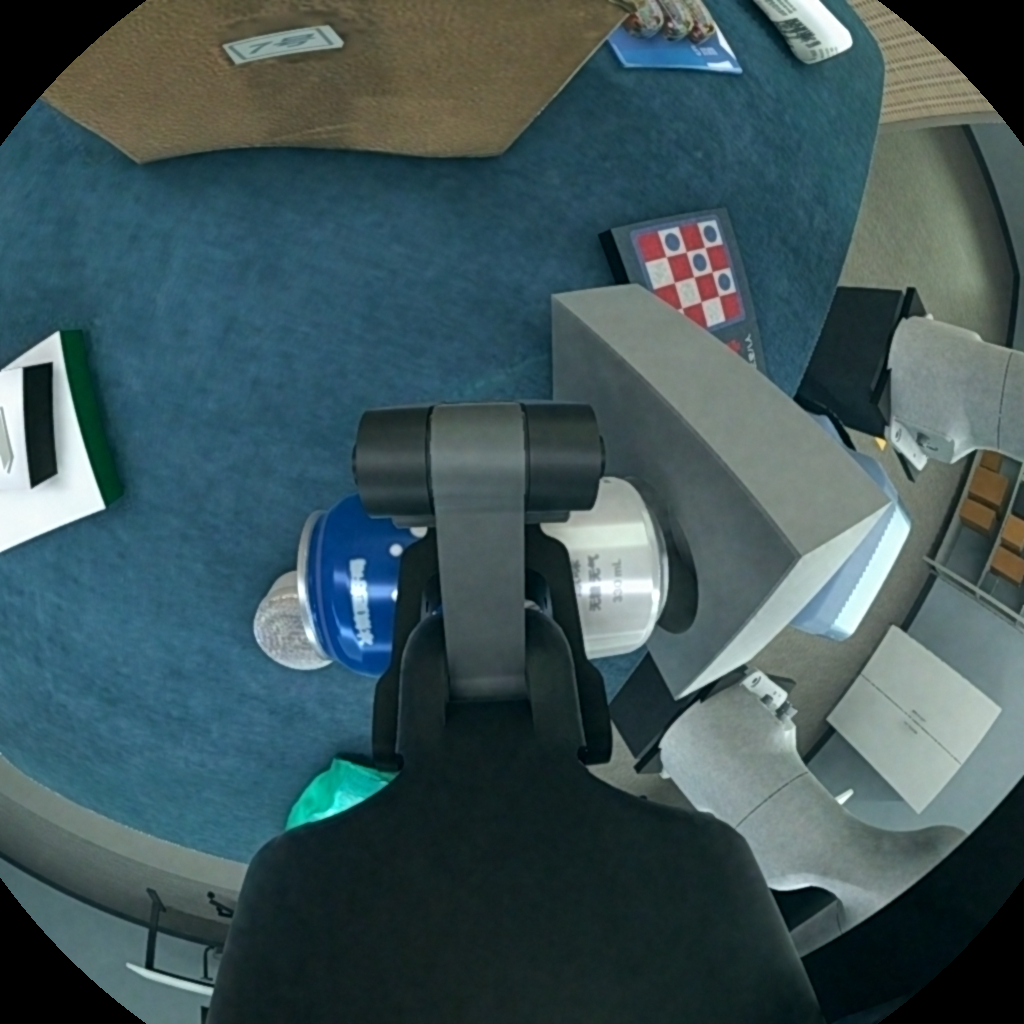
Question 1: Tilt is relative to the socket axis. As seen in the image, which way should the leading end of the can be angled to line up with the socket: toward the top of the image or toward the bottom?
top
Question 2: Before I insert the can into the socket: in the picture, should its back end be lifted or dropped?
Dropped
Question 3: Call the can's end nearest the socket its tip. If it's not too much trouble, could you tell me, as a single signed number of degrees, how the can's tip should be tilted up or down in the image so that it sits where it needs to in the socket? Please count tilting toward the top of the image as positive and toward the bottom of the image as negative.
+14°
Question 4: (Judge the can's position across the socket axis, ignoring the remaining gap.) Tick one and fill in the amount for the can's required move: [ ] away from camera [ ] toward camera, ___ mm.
Away from camera, 11.3 mm
